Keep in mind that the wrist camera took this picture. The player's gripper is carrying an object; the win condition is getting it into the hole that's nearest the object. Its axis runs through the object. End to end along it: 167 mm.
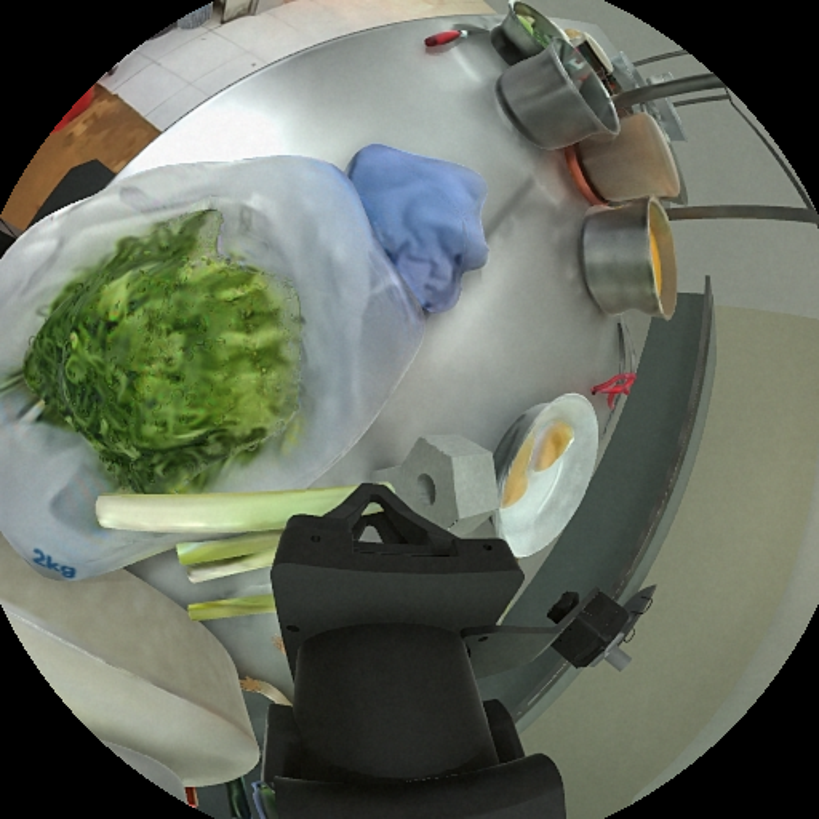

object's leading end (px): (391, 495)
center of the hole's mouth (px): (425, 490)
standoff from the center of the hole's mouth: 26 mm
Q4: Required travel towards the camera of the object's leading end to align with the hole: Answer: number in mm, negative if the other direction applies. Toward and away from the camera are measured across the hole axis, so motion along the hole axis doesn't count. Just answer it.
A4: -2
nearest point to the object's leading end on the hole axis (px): (389, 495)
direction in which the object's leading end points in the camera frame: [0.87, 0.00, 0.49]
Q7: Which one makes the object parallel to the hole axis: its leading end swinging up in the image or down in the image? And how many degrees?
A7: 0 degrees
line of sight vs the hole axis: 57 degrees
